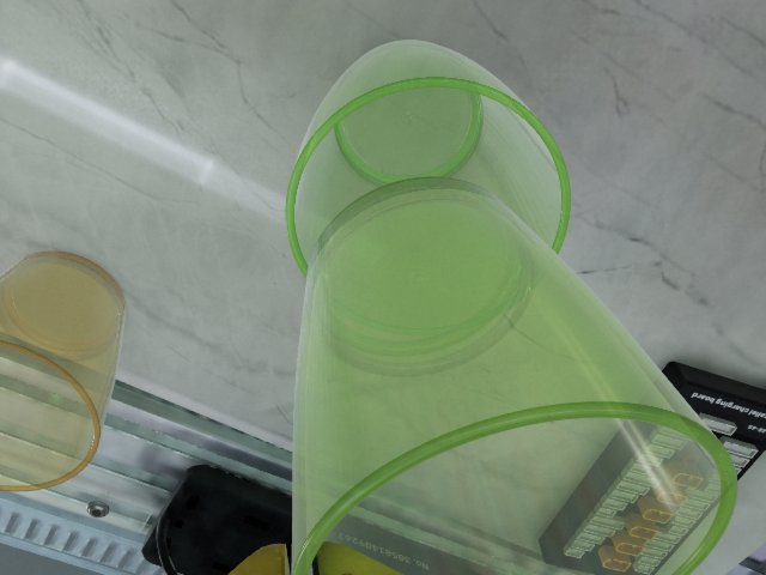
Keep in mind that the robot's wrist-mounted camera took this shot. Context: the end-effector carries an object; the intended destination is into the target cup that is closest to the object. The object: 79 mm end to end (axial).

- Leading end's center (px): [415, 269]
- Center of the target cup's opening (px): [428, 221]
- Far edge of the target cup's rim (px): [447, 329]
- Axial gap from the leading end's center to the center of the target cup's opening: 36.7 mm
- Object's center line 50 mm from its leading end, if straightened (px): [436, 407]
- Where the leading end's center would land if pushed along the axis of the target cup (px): [405, 204]

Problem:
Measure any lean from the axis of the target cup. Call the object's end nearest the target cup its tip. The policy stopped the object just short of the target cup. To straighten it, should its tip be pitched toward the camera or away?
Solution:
Its tip should be pitched away from the camera.

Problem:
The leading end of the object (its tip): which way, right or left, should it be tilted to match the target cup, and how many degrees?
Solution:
Right, 7°

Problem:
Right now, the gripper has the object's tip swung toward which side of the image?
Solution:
Left

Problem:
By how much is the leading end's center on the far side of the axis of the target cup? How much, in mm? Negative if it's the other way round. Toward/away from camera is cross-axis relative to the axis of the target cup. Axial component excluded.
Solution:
-6.6

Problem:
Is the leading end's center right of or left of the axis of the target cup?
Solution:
Left
